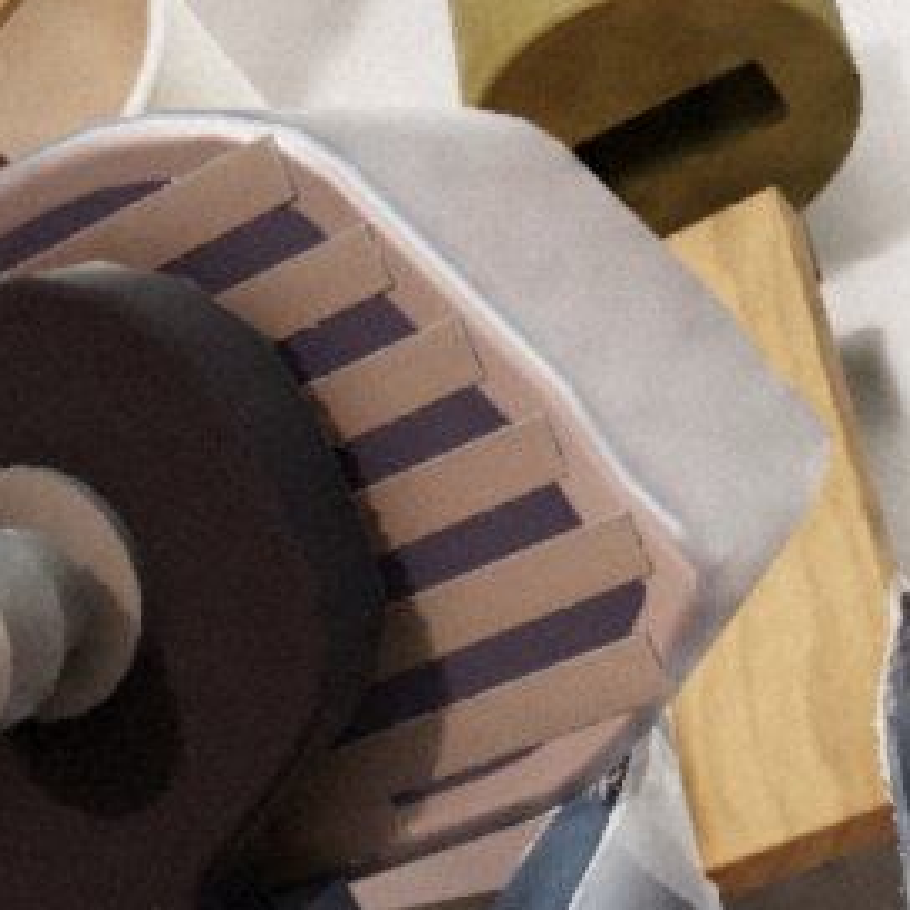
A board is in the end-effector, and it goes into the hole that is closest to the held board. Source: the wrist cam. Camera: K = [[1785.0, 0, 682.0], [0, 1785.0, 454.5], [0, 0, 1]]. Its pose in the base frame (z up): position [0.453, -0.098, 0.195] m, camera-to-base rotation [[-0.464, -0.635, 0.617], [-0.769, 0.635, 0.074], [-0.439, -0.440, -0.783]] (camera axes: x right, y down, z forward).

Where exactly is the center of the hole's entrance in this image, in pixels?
(667, 139)
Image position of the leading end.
(694, 246)
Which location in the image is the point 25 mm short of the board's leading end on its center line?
(730, 404)
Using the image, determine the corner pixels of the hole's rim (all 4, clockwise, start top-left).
(540, 162), (755, 57), (794, 116), (586, 214)
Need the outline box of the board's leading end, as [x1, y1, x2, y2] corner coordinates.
[588, 181, 802, 307]
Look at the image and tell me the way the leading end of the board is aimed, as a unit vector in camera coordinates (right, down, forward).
[-0.16, -0.79, 0.59]
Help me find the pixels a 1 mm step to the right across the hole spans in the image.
8.1
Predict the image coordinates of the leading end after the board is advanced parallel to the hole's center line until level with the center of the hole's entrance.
(678, 172)
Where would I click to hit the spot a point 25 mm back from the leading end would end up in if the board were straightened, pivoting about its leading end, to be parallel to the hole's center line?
(730, 409)
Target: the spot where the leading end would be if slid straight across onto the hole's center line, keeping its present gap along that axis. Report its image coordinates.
(683, 214)
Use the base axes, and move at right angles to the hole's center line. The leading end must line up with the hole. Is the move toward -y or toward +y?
-y
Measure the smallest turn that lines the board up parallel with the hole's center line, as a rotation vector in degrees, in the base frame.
[-1, -2, -1]
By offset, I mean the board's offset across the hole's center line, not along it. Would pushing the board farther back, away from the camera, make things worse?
Yes
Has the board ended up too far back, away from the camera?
Yes
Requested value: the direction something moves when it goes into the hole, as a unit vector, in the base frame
[0.93, -0.36, 0.00]
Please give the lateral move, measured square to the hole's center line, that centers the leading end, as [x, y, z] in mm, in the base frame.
[-0.5, -1.4, 6.1]
